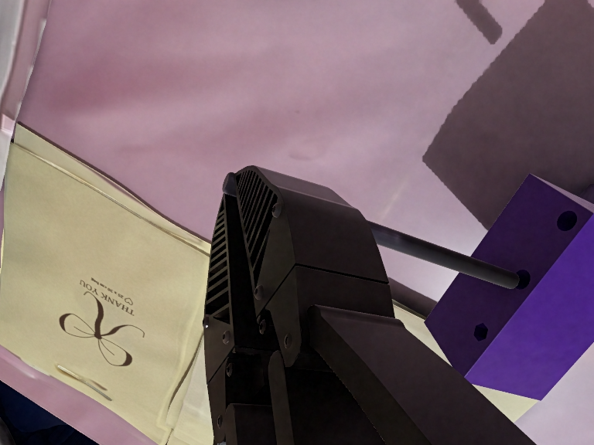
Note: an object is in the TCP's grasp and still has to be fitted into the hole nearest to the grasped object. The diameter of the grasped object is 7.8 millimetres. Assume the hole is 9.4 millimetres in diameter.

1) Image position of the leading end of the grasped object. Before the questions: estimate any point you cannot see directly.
(513, 281)
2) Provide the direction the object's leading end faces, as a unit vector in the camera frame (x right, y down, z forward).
[0.88, 0.29, 0.37]
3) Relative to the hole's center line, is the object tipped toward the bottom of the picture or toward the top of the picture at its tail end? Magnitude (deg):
down, 1 degree
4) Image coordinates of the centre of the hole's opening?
(521, 279)
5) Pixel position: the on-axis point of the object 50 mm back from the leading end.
(428, 251)
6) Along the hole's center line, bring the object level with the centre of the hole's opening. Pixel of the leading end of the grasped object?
(522, 284)
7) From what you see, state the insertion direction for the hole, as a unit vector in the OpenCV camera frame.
[0.88, 0.30, 0.36]
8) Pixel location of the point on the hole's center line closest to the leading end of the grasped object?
(512, 276)
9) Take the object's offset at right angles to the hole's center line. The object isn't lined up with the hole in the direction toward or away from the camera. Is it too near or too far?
Too near
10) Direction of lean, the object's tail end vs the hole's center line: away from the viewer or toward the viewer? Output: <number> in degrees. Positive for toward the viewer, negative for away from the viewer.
0
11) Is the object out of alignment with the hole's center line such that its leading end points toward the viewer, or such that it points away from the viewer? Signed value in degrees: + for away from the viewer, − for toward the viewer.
0
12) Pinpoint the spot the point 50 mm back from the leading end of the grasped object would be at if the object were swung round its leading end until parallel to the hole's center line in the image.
(428, 250)
